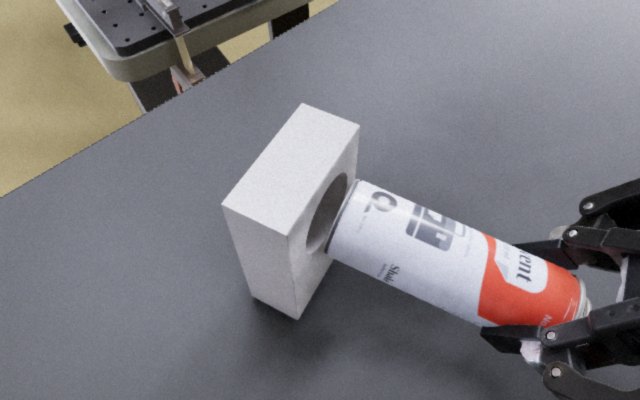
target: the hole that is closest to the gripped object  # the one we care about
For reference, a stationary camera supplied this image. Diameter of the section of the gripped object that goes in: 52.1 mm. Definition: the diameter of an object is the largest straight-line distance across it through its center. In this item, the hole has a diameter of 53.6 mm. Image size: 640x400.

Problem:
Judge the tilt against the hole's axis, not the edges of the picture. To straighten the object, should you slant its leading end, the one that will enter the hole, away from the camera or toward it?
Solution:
away
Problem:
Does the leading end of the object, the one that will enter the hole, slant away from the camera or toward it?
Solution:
toward
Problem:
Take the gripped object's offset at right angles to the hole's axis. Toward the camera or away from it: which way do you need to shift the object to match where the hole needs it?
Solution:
Toward
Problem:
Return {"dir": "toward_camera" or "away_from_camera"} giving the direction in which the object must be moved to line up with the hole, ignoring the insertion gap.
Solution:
{"dir": "toward_camera"}
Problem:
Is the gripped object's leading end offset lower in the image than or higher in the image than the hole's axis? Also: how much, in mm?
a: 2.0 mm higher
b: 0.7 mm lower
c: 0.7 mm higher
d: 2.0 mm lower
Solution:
a
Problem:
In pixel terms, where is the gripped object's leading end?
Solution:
[339, 215]
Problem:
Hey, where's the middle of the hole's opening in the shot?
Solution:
[327, 213]
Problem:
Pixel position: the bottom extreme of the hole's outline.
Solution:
[309, 253]
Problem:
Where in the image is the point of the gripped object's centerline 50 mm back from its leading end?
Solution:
[413, 249]
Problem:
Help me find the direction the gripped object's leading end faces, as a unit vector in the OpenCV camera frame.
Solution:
[-0.90, -0.41, 0.13]
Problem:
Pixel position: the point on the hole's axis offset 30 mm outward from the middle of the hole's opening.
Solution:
[372, 233]
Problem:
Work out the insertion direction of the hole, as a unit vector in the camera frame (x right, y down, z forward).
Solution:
[-0.88, -0.39, 0.27]
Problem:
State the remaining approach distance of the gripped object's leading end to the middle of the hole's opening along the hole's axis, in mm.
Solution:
4.7 mm
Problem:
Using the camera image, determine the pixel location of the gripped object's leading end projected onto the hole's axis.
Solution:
[334, 216]
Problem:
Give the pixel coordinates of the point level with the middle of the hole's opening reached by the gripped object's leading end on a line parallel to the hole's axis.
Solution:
[333, 212]
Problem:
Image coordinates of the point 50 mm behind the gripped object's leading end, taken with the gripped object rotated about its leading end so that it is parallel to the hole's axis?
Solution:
[414, 249]
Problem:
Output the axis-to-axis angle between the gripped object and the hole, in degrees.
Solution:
8.4°
